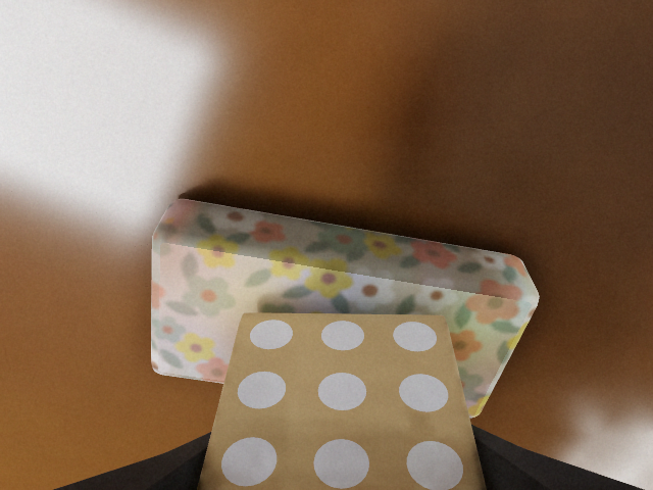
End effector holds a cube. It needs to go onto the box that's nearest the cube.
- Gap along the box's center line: 5 mm
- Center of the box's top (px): [334, 339]
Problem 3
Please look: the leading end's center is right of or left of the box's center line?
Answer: Right
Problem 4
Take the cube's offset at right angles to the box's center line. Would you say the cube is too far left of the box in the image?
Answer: No
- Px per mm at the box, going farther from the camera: 2.6
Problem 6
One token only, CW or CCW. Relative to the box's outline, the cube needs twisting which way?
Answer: CW
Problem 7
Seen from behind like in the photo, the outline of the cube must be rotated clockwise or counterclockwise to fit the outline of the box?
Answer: clockwise
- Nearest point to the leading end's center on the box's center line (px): [334, 350]
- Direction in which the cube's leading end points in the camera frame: [0.03, -0.55, 0.84]
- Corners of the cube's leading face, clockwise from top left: [241, 310], [445, 312], [426, 443], [258, 439]
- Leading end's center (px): [342, 382]
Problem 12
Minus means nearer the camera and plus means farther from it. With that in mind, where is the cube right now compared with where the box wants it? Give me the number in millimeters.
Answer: +13 mm
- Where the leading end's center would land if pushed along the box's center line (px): [342, 370]
